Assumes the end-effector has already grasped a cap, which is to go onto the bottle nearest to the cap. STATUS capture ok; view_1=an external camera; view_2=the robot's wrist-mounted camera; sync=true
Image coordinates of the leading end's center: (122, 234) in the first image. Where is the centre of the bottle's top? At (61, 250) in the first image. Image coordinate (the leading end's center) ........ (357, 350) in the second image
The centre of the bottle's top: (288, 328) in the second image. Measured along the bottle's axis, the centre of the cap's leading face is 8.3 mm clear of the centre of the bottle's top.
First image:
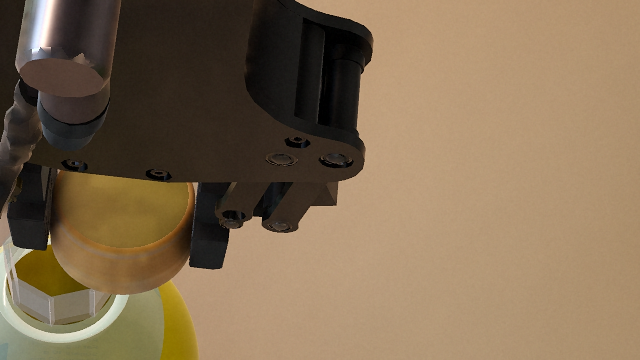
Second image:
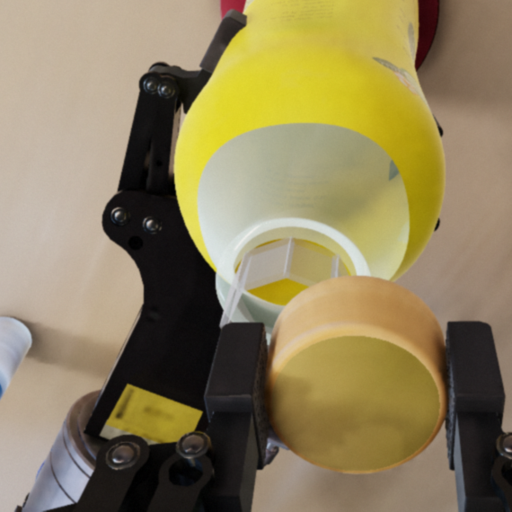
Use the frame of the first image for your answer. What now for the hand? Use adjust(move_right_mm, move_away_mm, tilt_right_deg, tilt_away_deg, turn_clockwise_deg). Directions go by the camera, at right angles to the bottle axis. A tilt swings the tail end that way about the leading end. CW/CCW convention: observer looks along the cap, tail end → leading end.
adjust(-13.5, 0.3, -1, -5, 0)
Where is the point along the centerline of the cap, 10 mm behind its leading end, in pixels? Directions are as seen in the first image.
(123, 209)
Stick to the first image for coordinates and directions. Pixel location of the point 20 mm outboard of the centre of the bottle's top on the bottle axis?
(59, 207)
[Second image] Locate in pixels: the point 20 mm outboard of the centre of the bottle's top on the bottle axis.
(277, 399)
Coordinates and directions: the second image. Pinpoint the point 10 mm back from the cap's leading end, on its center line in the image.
(356, 383)
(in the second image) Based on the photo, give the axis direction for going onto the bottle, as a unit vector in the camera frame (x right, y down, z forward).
[0.04, -0.53, 0.85]
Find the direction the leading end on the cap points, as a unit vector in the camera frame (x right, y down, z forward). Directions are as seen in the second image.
[0.04, -0.46, 0.89]
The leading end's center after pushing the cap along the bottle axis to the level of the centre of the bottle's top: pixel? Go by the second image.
(358, 322)
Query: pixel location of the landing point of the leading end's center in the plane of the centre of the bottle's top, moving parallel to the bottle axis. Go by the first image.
(121, 251)
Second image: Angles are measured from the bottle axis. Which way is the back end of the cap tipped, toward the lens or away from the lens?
Toward the lens
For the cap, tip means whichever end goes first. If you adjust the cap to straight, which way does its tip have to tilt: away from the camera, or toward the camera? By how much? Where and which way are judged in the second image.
Toward the camera, 5 degrees
